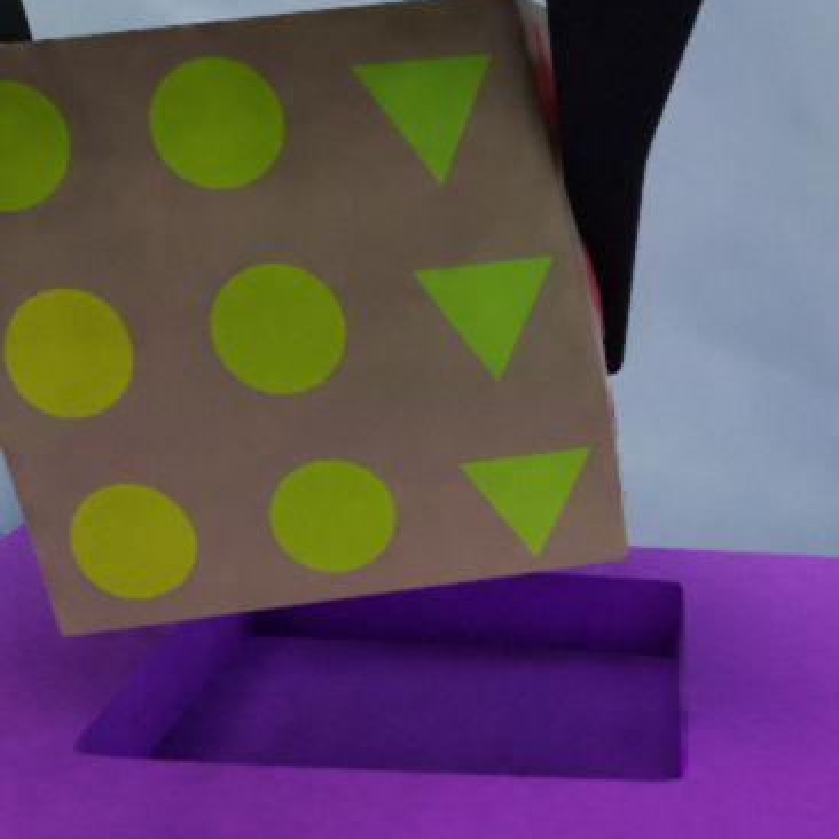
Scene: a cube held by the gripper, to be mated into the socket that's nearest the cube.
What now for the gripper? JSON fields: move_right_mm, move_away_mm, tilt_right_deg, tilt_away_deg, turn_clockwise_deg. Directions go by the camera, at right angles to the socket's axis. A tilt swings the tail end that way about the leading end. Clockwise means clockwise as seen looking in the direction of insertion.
{"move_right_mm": 5.8, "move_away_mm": -3.2, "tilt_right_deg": 10, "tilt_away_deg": -1, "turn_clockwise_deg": 4}
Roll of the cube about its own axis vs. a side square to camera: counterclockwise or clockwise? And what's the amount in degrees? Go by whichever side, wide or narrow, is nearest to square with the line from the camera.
9° clockwise
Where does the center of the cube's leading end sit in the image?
(380, 519)
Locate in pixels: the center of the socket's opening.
(429, 652)
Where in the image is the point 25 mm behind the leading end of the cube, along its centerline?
(342, 312)
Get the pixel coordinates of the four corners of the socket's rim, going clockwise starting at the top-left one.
(239, 557), (683, 579), (691, 783), (60, 757)
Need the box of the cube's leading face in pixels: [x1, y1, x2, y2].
[55, 434, 630, 640]
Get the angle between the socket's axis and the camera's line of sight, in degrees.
68
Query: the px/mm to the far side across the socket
3.2
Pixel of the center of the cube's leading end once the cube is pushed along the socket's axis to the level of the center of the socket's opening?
(379, 642)
